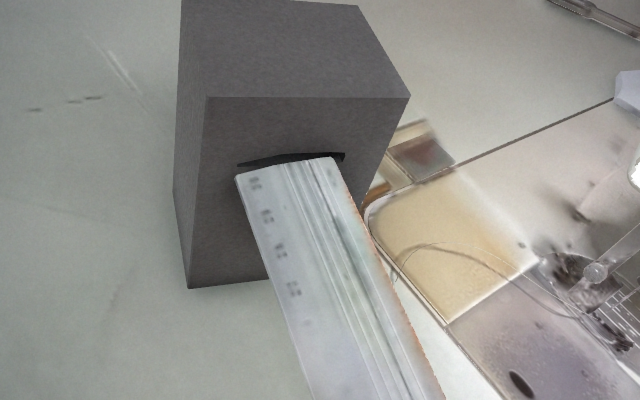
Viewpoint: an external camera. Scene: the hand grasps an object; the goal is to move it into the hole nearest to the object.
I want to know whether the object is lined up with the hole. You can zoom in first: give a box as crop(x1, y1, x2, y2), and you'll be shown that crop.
crop(110, 50, 460, 400)
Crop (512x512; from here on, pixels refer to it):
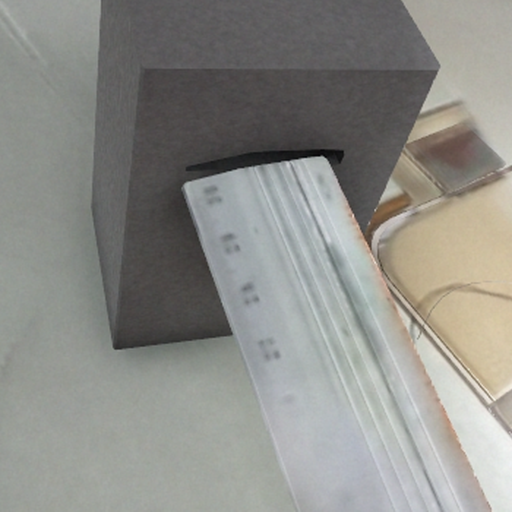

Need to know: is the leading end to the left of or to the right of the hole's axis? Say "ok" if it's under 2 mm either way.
left

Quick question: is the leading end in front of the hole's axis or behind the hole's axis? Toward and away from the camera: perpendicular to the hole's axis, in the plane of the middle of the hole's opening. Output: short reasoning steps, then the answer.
Leading end at (256,168), hole at (268,159)
Gap along the axis ≈ 3.5 mm
Pushed straight in, it lands at (251,154)
Its miss has a component of 9.8 px toward the viewer
Scale that way ≈ 3.53 px/mm
Offset = 9.8 / 3.53 = 2.8 mm
So: in front

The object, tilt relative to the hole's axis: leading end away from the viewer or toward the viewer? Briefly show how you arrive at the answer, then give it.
Leading end at (256,168)
50 mm back along its center line: (361,422)
If it were straight, that would be at (339,413)
The difference has a component of 21.3 px away from the viewer
At about 2.49 px/mm, that's 21.3 / 2.49 = 8.6 mm
Its tail end leans asin(8.6 / 50) = 10° that way, so its leading end points toward the viewer
So: toward

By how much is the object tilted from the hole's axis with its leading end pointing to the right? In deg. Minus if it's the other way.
-3

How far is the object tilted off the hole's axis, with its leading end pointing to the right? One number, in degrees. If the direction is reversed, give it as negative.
-3
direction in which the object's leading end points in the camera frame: [-0.36, -0.82, 0.44]
